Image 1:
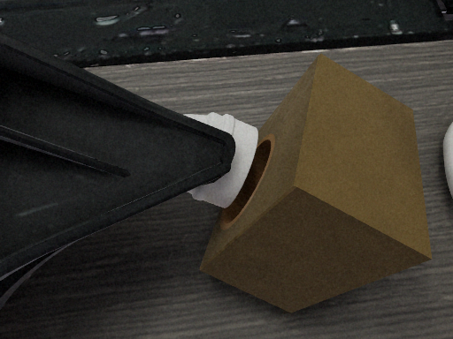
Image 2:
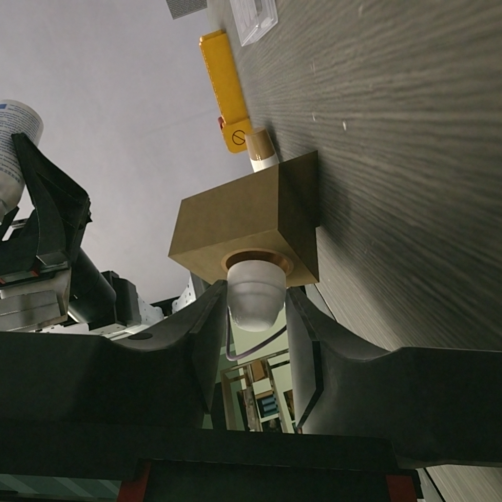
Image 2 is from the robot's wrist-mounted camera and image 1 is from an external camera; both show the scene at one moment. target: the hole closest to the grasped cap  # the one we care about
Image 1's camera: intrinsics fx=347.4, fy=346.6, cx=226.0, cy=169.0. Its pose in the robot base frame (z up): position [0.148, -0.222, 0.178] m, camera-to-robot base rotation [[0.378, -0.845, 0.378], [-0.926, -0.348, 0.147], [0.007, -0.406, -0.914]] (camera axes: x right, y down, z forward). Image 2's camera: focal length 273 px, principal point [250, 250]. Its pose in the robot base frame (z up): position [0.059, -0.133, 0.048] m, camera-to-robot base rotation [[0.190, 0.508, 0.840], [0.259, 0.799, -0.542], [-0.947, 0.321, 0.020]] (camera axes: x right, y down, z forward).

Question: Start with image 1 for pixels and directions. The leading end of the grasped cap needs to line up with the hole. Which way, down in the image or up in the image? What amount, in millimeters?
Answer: 3.4 mm down
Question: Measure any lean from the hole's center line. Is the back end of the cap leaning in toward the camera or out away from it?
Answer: toward
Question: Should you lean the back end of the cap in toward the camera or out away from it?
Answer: away
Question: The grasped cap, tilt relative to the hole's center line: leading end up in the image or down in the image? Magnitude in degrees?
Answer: 6° up
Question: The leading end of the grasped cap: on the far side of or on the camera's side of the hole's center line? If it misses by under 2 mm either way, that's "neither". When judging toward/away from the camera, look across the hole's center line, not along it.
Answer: neither
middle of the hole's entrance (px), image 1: [245, 181]
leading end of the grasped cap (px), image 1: [239, 167]
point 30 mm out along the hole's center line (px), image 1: [177, 145]
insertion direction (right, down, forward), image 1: [0.87, 0.46, 0.15]
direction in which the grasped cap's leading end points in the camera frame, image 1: [0.92, 0.36, 0.18]
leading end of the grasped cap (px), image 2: [256, 276]
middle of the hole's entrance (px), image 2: [257, 266]
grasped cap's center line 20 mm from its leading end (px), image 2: [254, 308]
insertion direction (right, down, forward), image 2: [0.06, -0.86, 0.51]
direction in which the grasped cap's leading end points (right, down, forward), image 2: [0.07, -0.79, 0.60]
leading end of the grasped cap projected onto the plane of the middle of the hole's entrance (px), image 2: [257, 269]
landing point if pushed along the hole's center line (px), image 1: [249, 173]
